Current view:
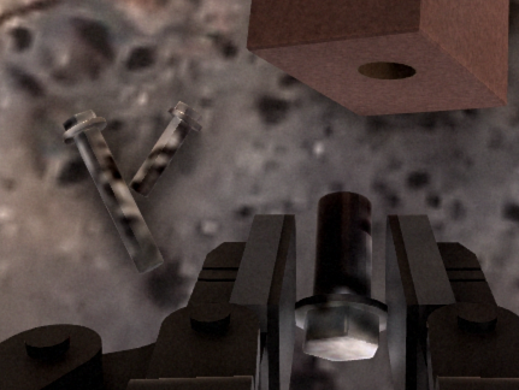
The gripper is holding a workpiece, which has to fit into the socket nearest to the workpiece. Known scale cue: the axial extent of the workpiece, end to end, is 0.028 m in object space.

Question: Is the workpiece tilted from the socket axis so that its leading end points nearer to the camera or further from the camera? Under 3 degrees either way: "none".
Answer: Further
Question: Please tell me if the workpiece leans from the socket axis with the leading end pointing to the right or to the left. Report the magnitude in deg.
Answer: 1 degree left
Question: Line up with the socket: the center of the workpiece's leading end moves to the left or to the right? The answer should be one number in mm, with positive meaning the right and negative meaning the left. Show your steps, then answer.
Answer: Leading end at [344, 203], socket at [386, 71]
Gap along the axis ≈ 27.3 mm
Pushed straight in, it lands at [354, 65]
Its miss has a component of 32.2 px to the left
Scale that way ≈ 5.06 px/mm
Offset = 32.2 / 5.06 = 6.4 mm
=> 6.4
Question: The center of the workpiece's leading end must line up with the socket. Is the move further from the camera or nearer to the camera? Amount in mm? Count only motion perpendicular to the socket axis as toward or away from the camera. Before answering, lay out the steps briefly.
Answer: Leading end at [344, 203], socket at [386, 71]
Gap along the axis ≈ 27.3 mm
Pushed straight in, it lands at [354, 65]
Its miss has a component of 3.2 px nearer to the camera
Scale that way ≈ 1.58 px/mm
Offset = 3.2 / 1.58 = 2.0 mm
=> 2.0 mm further
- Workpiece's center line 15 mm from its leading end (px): [340, 278]
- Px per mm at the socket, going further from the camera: 1.6
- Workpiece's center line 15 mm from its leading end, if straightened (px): [338, 285]
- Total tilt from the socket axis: 18 degrees
